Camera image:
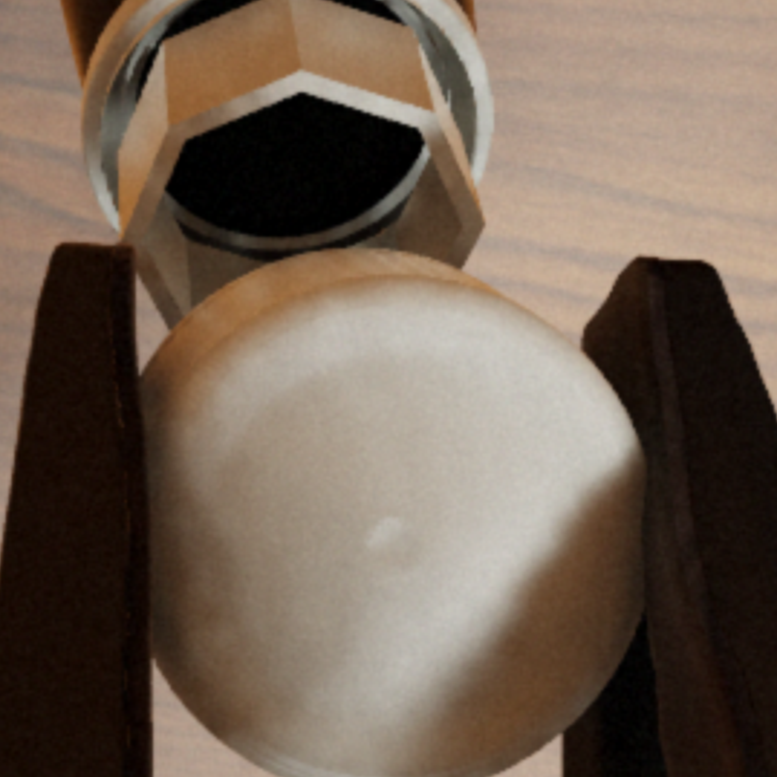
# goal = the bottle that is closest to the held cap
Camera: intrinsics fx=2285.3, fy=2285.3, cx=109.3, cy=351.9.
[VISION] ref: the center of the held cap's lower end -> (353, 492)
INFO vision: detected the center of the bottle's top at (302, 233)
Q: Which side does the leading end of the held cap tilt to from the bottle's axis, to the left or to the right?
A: left

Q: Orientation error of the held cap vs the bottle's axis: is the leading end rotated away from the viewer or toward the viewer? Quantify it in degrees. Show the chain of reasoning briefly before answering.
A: If it were straight, the held cap would be seen about 39° from end-on
It's seen about 13° from end-on
Its rear end leans 39 - 13 = 26° toward the viewer, so its leading end points away from the viewer
=> away, 26 degrees

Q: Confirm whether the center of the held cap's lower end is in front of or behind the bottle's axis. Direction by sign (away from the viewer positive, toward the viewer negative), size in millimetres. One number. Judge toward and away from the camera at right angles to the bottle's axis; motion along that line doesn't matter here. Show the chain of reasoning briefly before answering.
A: Leading end at (353, 492), bottle at (302, 233)
Gap along the axis ≈ 22.2 mm
Pushed straight on, it lands at (321, 293)
Its miss has a component of 62.0 px away from the viewer
Scale that way ≈ 12.37 px/mm
Offset = 62.0 / 12.37 = 5.0 mm
=> 5.0
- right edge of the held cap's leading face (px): (594, 451)
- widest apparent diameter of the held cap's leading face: 492 px
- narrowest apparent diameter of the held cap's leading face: 478 px
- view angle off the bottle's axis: 32 degrees
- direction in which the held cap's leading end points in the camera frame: [-0.04, -0.12, 0.99]
